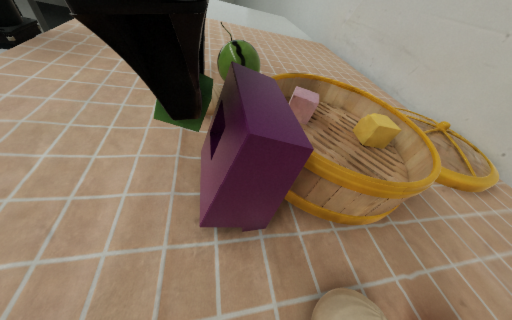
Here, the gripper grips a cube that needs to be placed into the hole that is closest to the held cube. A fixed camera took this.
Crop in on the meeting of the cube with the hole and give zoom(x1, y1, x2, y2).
zoom(120, 0, 310, 190)
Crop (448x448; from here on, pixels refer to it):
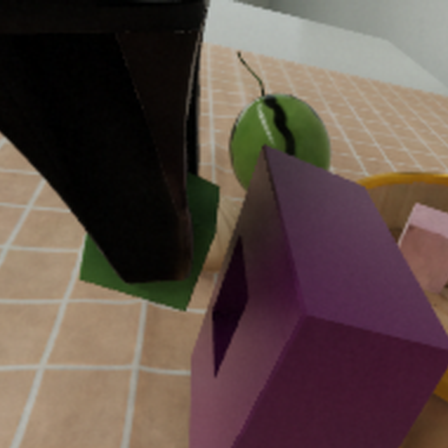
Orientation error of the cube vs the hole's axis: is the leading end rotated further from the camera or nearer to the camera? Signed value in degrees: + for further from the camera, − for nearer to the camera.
-2
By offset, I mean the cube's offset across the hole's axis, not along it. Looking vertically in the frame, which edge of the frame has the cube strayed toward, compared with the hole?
The top edge
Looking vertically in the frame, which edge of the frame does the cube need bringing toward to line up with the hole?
The bottom edge
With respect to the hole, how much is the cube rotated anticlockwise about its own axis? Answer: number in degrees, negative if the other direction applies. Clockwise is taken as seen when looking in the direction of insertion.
0
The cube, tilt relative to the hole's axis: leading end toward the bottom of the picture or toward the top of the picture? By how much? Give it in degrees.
Down, 5 deg
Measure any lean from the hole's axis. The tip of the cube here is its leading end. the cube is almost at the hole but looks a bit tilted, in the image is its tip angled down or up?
its tip is angled down.
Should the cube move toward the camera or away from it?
toward
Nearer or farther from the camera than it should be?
farther
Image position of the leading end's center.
(203, 248)
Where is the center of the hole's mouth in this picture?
(227, 305)
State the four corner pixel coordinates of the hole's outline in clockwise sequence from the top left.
(240, 229), (248, 298), (214, 383), (212, 310)
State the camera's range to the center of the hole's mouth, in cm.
14.5 cm
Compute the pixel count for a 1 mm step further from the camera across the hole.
0.7
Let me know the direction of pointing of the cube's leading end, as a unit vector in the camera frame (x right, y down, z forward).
[0.87, 0.25, 0.42]
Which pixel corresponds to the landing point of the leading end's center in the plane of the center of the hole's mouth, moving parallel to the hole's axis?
(226, 255)
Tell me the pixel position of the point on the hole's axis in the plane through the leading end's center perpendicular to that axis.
(201, 299)
